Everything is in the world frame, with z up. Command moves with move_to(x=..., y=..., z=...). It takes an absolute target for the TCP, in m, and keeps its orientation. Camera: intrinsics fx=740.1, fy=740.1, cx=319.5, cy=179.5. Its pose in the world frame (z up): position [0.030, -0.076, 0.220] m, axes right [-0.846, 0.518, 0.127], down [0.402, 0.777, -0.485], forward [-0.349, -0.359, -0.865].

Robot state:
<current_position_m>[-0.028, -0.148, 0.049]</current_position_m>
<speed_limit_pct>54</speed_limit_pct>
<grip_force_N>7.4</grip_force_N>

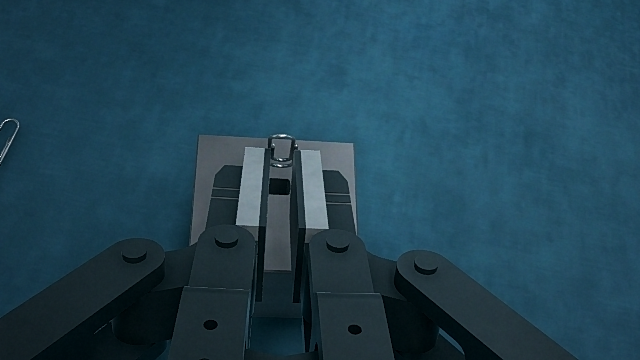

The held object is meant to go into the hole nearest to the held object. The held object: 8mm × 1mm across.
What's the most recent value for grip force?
7.4 N
